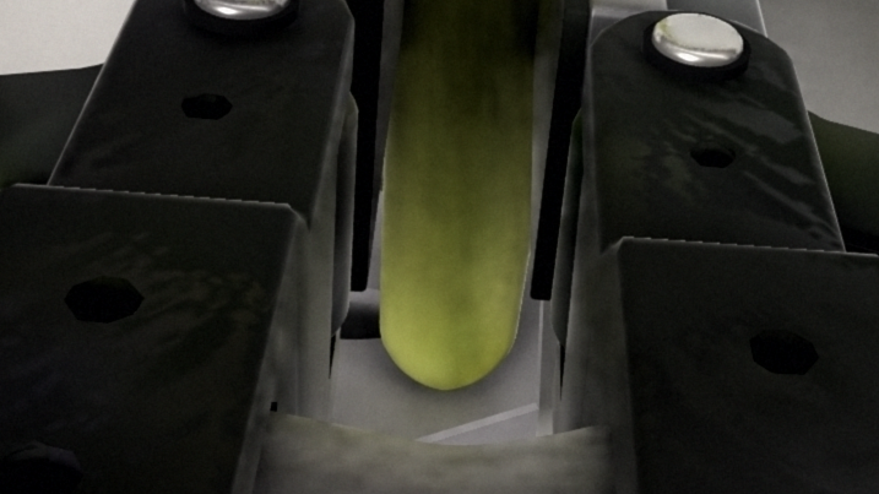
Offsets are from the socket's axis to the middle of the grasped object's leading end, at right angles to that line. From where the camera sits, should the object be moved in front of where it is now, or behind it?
behind
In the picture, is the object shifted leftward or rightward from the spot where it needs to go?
It's shifted rightward.
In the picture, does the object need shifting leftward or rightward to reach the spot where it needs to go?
It needs shifting leftward.
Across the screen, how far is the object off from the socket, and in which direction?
9.6 mm to the right
